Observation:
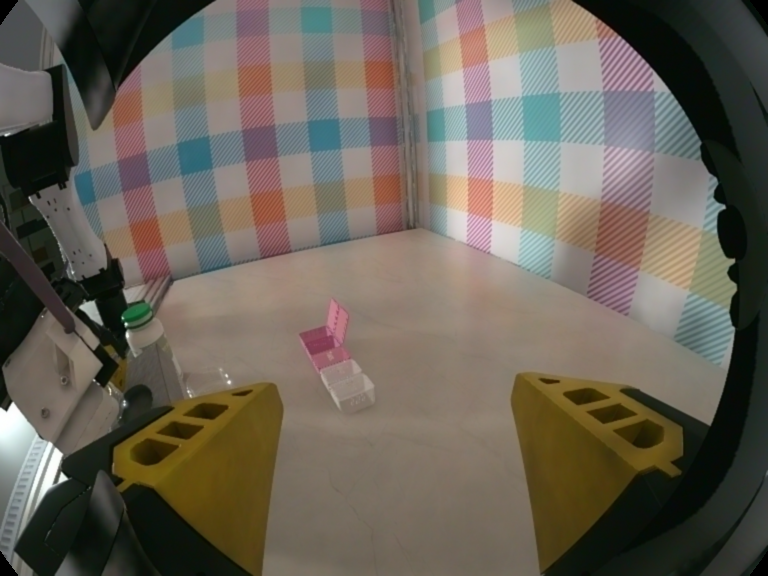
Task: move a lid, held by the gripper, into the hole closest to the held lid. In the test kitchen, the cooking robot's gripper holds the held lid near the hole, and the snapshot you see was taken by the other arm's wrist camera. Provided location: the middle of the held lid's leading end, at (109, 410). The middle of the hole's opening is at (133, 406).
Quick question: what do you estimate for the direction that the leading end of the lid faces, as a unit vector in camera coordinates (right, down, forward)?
[0.09, 0.73, 0.68]
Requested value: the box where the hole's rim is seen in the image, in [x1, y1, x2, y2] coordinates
[116, 384, 152, 430]
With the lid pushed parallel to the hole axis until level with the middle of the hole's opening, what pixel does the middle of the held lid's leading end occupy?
(111, 411)
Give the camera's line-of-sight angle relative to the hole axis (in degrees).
53°
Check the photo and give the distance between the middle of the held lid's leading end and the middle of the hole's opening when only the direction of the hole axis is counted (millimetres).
3.1 mm
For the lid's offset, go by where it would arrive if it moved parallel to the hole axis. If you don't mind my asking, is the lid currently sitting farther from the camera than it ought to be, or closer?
farther
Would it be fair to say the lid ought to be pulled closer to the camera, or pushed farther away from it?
pulled
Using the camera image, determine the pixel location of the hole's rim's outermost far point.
(121, 398)
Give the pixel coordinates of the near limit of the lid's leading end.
(120, 418)
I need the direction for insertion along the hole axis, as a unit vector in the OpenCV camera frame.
[0.11, 0.71, 0.70]
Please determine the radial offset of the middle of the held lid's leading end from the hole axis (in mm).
28.4 mm
